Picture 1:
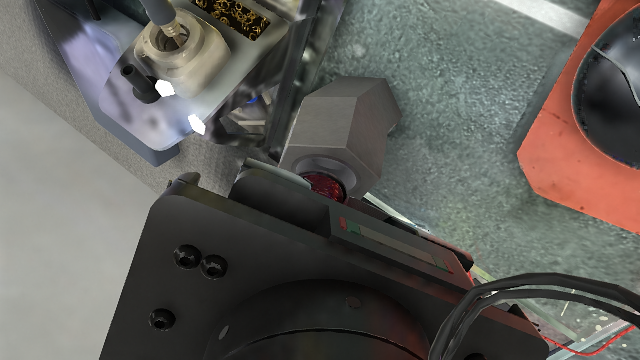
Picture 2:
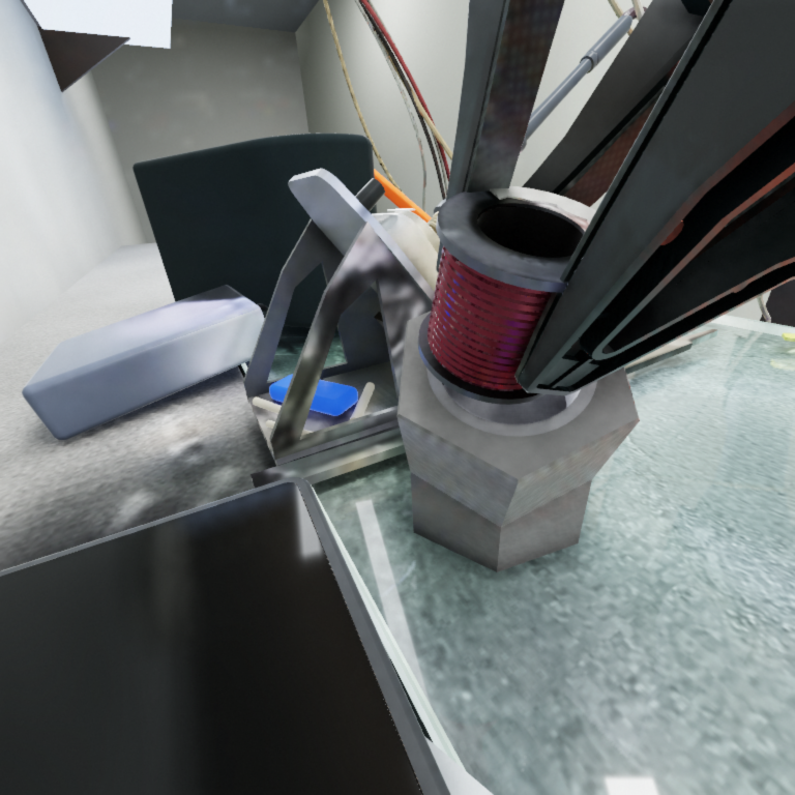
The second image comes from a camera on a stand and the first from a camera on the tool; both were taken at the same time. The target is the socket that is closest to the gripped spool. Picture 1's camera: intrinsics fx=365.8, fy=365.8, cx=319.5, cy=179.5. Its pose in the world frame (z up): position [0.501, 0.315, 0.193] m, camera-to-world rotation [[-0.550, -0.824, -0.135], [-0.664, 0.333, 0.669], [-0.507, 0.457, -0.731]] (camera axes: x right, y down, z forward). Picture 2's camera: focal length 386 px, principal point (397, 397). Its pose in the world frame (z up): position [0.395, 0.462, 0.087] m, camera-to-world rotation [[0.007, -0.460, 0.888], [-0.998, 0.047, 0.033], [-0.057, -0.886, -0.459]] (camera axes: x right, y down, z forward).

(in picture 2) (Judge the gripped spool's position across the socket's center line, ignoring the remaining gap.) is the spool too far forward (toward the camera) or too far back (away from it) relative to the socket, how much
too far forward, 2.3 mm
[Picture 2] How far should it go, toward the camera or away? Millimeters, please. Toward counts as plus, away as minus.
-2.3 mm
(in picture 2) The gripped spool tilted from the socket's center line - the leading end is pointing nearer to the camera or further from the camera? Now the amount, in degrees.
nearer, 10°
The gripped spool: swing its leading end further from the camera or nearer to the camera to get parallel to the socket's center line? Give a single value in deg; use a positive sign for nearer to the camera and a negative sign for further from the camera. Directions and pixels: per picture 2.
-10
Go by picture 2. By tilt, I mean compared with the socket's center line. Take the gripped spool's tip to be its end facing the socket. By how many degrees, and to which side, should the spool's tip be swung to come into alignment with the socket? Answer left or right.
9 degrees, right
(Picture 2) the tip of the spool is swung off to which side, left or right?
left
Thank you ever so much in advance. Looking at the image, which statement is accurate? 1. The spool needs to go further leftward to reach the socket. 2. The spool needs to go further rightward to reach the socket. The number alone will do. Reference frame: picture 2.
2
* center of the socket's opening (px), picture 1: (325, 176)
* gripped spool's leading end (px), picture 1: (317, 190)
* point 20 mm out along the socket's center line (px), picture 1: (317, 209)
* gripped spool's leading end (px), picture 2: (489, 348)
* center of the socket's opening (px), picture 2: (508, 363)
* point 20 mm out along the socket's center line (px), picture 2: (521, 295)
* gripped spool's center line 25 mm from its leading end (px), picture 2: (529, 234)
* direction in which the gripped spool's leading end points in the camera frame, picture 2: [-0.08, 0.64, 0.76]
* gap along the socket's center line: 0.0071 m
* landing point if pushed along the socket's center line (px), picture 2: (486, 368)
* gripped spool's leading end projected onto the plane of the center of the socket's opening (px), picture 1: (320, 179)
